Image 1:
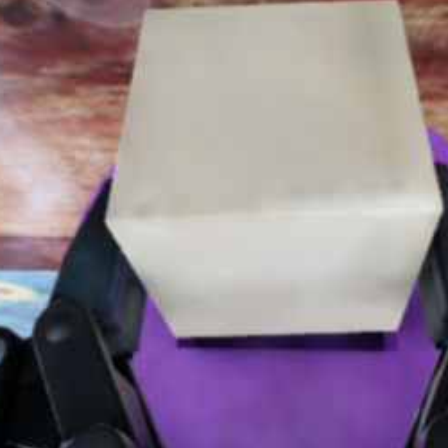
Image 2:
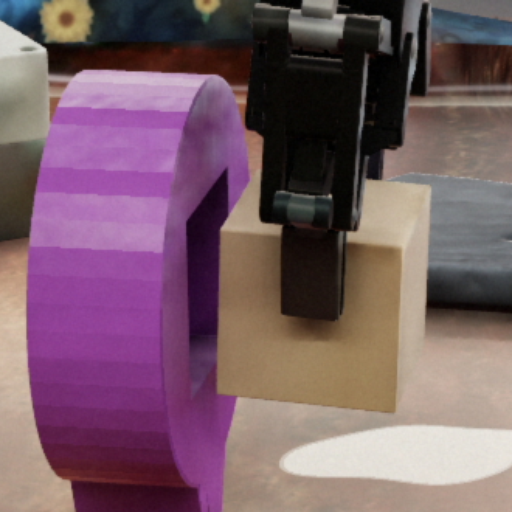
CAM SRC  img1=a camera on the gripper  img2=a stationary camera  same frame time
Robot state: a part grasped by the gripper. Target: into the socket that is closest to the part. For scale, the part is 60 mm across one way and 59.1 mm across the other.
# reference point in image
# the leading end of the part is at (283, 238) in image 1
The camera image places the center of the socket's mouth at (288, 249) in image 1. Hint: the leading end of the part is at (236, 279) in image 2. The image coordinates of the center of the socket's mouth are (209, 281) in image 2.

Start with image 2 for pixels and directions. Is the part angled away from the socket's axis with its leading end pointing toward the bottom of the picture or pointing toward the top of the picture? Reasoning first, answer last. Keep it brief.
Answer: Leading end at (236, 279)
50 mm back along its center line: (382, 295)
If it were straight, that would be at (382, 287)
The difference has a component of 7.6 px toward the bottom of the picture
At about 3.0 px/mm, that's 7.6 / 3.0 = 2.5 mm
Its back end leans asin(2.5 / 50) = 3° that way, so its leading end points toward the top of the picture
Answer: Up
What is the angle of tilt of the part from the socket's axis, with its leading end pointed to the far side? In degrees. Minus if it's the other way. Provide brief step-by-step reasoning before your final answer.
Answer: If it were straight, the part would be seen about 78° from end-on
It's seen about 79° from end-on
Its back end leans 79 - 78 = 1° to the far side, so its leading end points to the near side
Answer: -1
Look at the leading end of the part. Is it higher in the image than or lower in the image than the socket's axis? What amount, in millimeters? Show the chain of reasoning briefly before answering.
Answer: Leading end at (236, 279), socket at (209, 281)
Gap along the axis ≈ 9.0 mm
Pushed straight in, it lands at (210, 278)
Its miss has a component of 3.1 px toward the top of the picture
Scale that way ≈ 2.98 px/mm
Offset = 3.1 / 2.98 = 1.0 mm
Answer: Higher, 1.0 mm
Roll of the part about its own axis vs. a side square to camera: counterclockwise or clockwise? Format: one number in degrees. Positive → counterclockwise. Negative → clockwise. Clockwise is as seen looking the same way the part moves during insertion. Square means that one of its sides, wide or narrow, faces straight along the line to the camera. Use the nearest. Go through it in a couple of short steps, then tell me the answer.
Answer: Across its leading end, its midline runs from (233, 360) to (238, 197)
Square to the camera, that would run from (227, 367) to (245, 192)
So it's rolled about 22° counterclockwise
Answer: 22
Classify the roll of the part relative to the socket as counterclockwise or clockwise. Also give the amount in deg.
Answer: Counterclockwise, 3°
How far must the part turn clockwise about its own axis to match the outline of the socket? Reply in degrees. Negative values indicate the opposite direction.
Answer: 3
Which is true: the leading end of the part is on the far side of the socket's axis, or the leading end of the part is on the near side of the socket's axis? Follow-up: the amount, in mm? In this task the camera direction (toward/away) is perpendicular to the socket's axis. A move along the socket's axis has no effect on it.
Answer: Far side, 0.9 mm
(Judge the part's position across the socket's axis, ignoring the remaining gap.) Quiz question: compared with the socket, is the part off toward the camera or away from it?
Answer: Away from it
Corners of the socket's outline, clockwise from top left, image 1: (198, 165), (383, 166), (398, 351), (175, 348)
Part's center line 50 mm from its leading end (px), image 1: (274, 127)
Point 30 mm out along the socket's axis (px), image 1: (285, 201)
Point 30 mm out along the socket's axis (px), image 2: (297, 286)
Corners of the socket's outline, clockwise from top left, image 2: (227, 165), (231, 338), (190, 401), (186, 221)
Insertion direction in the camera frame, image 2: [-0.99, -0.05, 0.15]
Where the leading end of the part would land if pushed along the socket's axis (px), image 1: (284, 251)
